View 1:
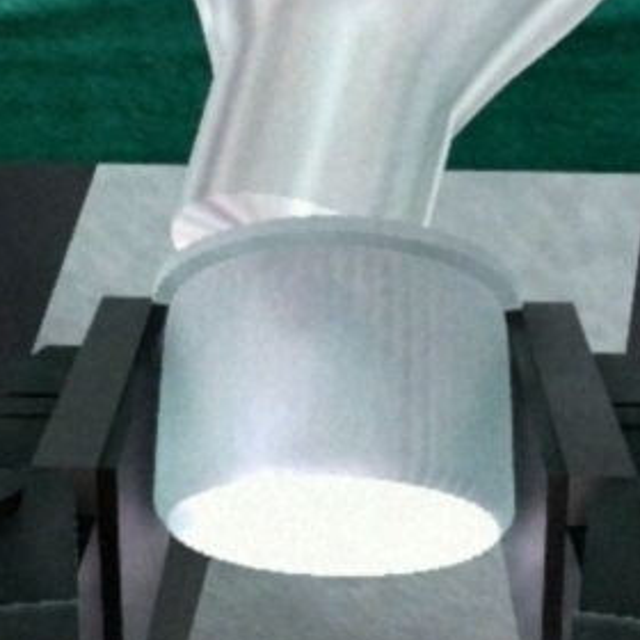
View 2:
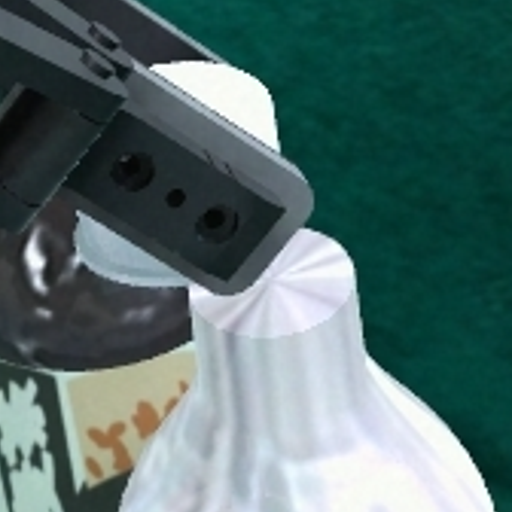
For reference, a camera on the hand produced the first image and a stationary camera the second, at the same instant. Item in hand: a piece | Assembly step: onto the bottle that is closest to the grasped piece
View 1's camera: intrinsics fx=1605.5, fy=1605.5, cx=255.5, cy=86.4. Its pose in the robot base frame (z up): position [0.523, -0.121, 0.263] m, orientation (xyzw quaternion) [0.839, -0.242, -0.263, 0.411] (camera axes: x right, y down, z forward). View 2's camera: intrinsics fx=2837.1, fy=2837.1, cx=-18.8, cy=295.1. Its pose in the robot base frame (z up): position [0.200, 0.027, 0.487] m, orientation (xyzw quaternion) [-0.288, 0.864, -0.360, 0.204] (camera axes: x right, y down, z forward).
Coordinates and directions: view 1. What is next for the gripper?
Tilt the piece's back end 12 degrees to the left, pivoting on its leading end. Move the piece 5.2 mm to the left and 12.0 mm further from the camera. Then slide it straight on.
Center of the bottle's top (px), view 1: (291,261)
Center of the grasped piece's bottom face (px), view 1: (336,299)
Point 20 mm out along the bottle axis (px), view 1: (243,441)
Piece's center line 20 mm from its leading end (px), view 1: (332,507)
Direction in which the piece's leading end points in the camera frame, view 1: [0.04, -0.85, 0.53]
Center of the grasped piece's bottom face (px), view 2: (185,230)
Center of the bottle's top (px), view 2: (271,279)
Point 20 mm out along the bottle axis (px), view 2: (260,181)
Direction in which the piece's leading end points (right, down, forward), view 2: [0.16, 0.86, 0.49]
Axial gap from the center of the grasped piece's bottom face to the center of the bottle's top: 8.4 mm
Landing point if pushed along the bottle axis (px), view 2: (190,270)
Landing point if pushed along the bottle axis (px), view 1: (355,222)
